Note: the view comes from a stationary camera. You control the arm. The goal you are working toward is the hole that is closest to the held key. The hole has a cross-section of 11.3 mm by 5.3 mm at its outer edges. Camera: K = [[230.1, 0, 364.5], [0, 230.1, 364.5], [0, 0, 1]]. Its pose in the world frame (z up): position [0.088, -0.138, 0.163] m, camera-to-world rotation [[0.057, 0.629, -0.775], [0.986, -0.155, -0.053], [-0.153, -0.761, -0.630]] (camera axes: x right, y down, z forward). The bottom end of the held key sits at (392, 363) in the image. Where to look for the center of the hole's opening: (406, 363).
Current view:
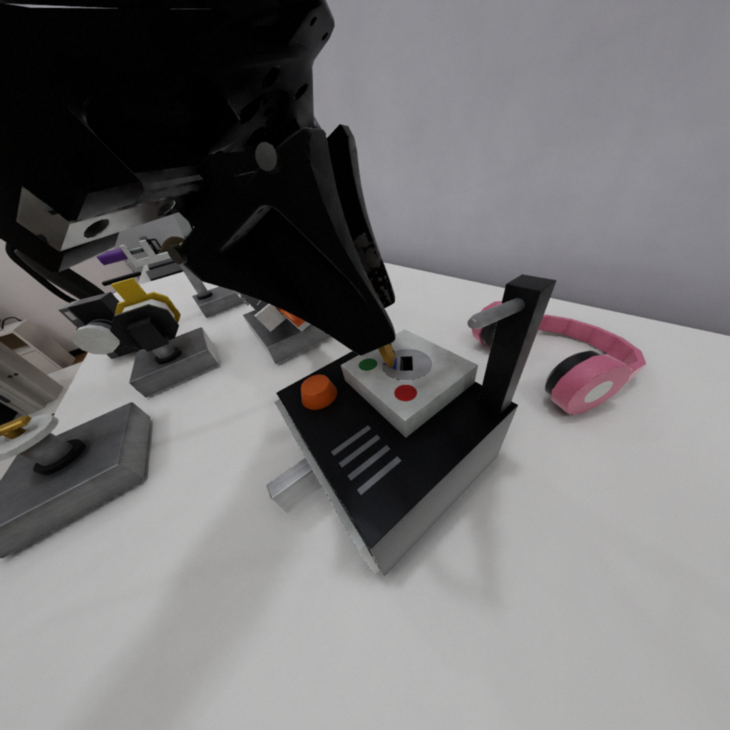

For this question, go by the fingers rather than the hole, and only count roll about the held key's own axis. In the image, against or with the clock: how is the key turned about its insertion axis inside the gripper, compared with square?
with the clock
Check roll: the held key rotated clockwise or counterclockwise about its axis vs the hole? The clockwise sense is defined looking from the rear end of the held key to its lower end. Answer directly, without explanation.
clockwise
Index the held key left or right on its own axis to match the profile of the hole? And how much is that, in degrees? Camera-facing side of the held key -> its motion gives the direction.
9 degrees right
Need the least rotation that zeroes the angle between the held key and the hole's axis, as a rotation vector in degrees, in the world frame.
[-16, 1, 0]
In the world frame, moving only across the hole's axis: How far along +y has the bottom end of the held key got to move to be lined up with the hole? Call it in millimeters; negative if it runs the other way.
8.1
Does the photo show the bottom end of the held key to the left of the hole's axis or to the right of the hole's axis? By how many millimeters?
8.1 mm left
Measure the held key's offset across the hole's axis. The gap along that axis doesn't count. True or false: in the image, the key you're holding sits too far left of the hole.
True
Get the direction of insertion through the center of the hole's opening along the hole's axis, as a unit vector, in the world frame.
[0.00, 0.00, -1.00]
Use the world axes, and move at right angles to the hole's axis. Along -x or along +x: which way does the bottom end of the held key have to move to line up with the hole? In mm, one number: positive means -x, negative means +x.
-0.6
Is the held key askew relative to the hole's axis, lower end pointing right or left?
right
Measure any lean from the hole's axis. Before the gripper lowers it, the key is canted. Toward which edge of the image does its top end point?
Left
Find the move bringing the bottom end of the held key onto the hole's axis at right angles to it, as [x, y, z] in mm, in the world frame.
[0.6, 8.1, 0.0]
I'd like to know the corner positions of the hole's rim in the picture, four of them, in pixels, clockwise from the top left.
(401, 357), (411, 357), (411, 369), (401, 369)
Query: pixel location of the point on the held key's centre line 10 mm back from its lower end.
(387, 351)
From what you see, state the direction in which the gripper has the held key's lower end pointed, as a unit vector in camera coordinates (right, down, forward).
[0.41, 0.71, 0.57]
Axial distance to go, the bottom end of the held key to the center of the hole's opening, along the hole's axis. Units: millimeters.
1.1 mm
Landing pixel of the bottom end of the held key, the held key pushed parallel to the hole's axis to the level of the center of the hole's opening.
(393, 364)
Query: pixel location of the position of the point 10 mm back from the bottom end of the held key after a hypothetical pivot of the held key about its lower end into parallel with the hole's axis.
(391, 350)
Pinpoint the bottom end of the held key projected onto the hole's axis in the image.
(406, 361)
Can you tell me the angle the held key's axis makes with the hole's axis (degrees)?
16
